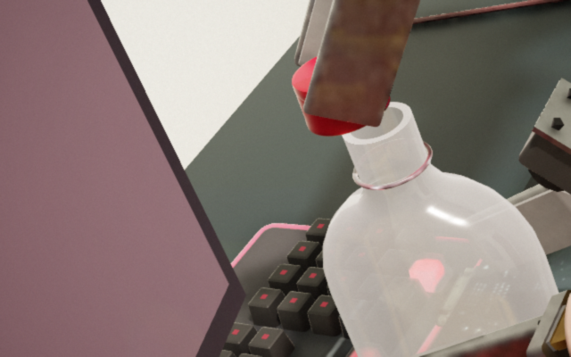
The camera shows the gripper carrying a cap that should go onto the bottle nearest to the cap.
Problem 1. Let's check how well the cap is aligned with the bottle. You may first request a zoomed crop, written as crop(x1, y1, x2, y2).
crop(240, 0, 450, 210)
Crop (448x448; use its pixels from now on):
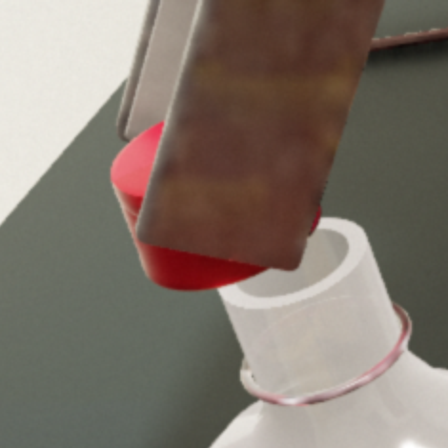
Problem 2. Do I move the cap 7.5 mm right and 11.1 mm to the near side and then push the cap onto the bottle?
Yes. It's already straight, so go ahead.
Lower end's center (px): (231, 237)
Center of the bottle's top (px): (291, 262)
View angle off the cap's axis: 62.8°
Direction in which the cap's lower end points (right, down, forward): [0.34, 0.81, 0.48]
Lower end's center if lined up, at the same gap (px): (287, 251)
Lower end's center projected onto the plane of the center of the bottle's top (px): (236, 249)
